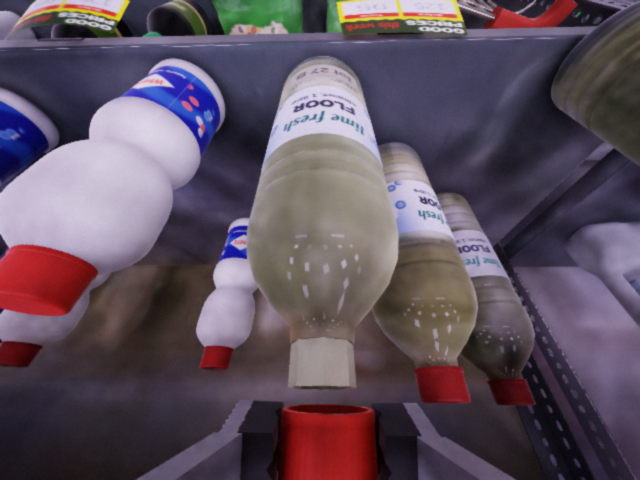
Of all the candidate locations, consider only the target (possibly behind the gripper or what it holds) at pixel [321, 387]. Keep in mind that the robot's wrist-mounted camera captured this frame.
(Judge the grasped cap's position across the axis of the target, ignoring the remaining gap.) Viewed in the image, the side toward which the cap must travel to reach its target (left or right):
Left

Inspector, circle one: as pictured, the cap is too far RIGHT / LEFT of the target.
Right

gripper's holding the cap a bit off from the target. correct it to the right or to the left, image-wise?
to the left

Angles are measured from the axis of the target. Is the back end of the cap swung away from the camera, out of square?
Yes

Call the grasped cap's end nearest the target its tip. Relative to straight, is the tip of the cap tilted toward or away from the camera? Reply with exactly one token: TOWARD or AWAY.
TOWARD

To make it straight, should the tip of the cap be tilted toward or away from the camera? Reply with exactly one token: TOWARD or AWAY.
AWAY
